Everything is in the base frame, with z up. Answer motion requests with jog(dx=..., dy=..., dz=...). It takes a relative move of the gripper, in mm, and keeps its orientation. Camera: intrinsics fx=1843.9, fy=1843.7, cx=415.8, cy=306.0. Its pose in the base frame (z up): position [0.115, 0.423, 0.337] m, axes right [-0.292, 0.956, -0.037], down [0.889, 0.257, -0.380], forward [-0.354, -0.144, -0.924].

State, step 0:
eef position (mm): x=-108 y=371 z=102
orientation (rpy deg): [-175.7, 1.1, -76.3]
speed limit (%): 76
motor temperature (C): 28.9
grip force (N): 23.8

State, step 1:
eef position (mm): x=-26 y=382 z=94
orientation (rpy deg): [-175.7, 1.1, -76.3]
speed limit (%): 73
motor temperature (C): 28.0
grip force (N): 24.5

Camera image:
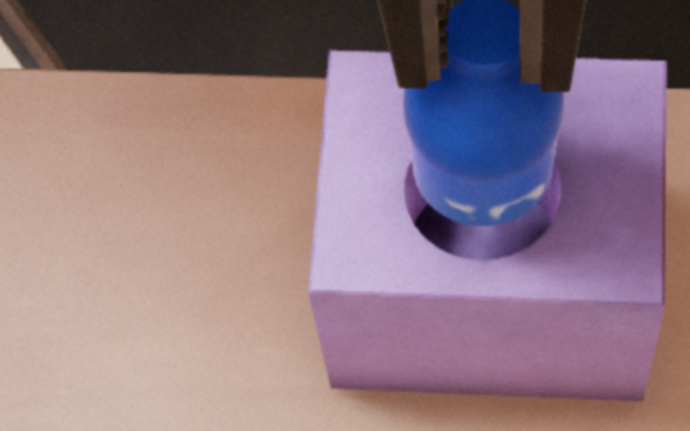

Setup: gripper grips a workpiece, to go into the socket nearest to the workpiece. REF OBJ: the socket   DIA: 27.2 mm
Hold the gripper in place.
jog(dx=0, dy=0, dz=0)

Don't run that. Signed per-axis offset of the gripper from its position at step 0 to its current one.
x=82 y=11 z=-8

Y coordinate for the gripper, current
382
